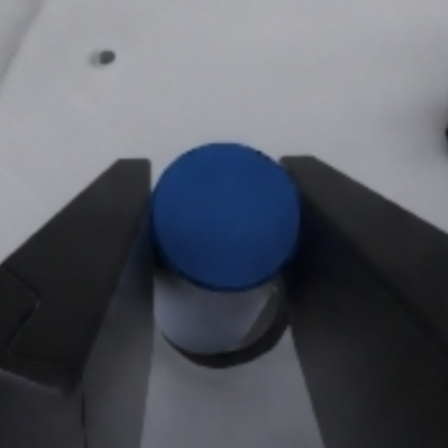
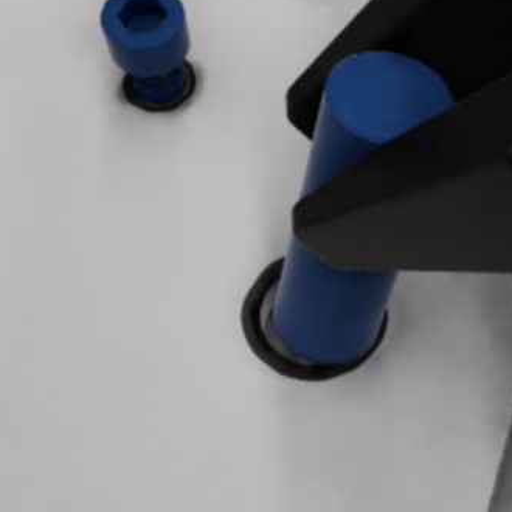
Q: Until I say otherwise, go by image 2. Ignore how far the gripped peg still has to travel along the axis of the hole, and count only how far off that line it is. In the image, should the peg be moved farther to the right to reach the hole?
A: No
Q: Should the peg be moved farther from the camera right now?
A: Yes
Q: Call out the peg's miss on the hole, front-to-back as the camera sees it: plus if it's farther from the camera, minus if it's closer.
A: -2.7 mm
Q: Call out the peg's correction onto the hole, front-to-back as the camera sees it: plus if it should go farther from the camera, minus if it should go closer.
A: +2.7 mm
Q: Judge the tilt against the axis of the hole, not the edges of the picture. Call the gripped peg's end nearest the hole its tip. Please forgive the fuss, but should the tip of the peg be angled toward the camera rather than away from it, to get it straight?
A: No
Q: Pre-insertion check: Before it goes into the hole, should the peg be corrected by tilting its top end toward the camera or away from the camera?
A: Its top end should be tilted 10° toward the camera.
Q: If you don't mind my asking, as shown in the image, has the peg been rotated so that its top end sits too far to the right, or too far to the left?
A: Its top end sits 11° too far to the right.
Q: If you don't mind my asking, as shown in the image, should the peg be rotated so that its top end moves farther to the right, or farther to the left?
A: Its top end should move 11° farther to the left.
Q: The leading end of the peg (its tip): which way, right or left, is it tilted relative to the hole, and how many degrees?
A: Left, 11°
